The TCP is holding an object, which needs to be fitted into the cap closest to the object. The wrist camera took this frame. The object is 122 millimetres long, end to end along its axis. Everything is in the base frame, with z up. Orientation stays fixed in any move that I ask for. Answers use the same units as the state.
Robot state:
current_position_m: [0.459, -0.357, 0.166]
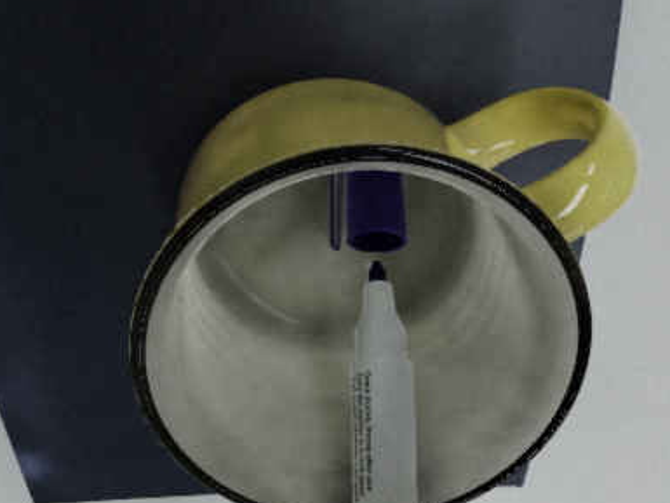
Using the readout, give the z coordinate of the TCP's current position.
0.166 m
